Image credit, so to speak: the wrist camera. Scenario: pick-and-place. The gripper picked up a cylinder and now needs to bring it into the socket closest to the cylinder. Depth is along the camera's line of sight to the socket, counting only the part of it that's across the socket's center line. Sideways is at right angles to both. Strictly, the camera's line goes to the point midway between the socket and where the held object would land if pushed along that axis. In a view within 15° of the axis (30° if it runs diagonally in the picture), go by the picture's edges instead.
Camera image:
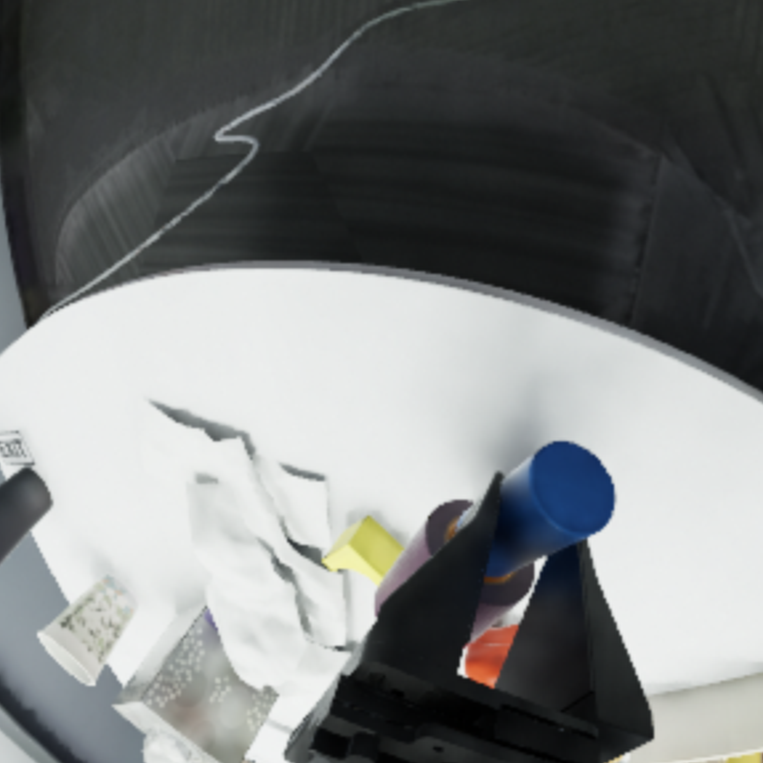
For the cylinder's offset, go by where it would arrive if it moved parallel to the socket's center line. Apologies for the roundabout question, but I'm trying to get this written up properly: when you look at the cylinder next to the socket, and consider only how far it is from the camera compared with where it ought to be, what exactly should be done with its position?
Move it farther from the camera
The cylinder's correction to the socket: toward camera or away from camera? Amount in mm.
Away from camera, 2.6 mm.
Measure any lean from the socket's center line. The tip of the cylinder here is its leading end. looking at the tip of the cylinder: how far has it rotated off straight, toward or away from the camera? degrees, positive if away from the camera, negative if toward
+20.9°
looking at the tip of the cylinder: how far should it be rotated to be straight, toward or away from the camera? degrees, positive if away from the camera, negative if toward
-20.9°
